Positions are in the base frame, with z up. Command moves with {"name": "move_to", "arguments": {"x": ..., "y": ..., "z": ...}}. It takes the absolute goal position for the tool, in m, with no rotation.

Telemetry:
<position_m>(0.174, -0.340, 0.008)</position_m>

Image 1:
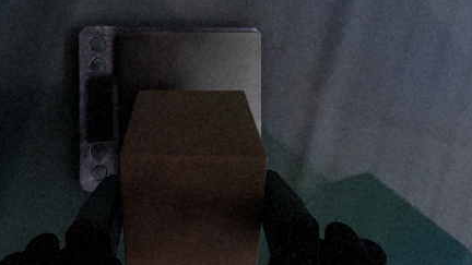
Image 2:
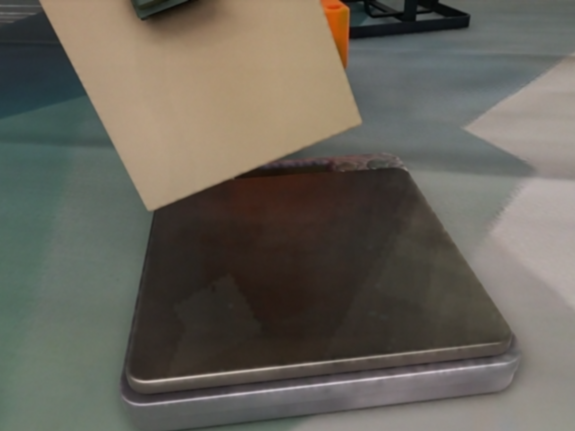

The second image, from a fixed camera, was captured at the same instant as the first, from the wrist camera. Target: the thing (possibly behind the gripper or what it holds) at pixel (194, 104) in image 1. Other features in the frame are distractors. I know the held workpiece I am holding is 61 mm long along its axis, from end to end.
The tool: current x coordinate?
0.174
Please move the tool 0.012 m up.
{"name": "move_to", "arguments": {"x": 0.174, "y": -0.340, "z": 0.020}}
